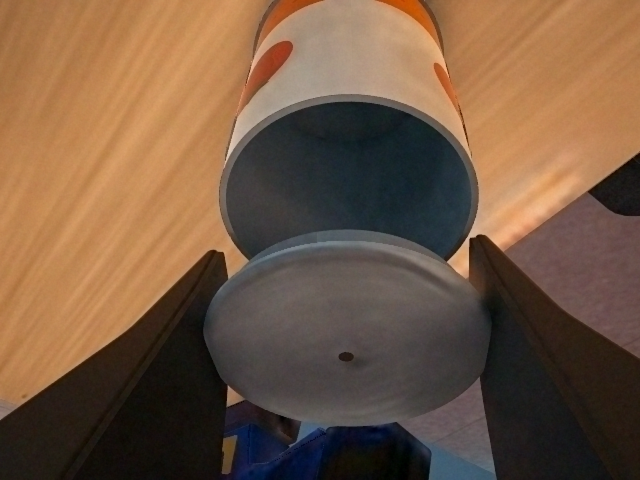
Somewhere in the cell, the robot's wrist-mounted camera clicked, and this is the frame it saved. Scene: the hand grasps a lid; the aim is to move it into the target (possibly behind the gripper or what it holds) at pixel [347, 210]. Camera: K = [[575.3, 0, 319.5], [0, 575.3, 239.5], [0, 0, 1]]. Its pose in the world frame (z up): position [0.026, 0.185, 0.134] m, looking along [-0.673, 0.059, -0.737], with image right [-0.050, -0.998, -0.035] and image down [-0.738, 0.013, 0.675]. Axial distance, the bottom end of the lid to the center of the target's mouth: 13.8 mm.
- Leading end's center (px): [346, 319]
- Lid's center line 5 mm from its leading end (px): [346, 343]
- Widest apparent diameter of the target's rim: 246 px
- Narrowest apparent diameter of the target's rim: 190 px
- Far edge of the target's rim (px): [347, 293]
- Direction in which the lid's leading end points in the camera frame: [0.04, -0.68, 0.73]
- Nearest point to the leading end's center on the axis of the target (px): [347, 267]
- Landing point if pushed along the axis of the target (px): [346, 261]
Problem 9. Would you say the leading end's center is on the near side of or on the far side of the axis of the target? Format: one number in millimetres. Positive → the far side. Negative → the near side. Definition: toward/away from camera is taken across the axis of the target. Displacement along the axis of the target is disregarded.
12.4
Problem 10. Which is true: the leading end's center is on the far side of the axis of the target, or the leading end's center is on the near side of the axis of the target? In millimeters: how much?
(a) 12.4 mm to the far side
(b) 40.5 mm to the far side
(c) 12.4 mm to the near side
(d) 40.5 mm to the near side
a
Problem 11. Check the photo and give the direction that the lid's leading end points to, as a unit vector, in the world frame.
[0.00, 0.00, -1.00]
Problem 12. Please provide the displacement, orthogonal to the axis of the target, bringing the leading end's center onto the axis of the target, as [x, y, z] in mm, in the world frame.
[12.4, -0.3, 0.0]
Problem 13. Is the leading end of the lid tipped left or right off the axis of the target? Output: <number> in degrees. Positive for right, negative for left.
0.1
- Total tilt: 0.3 degrees
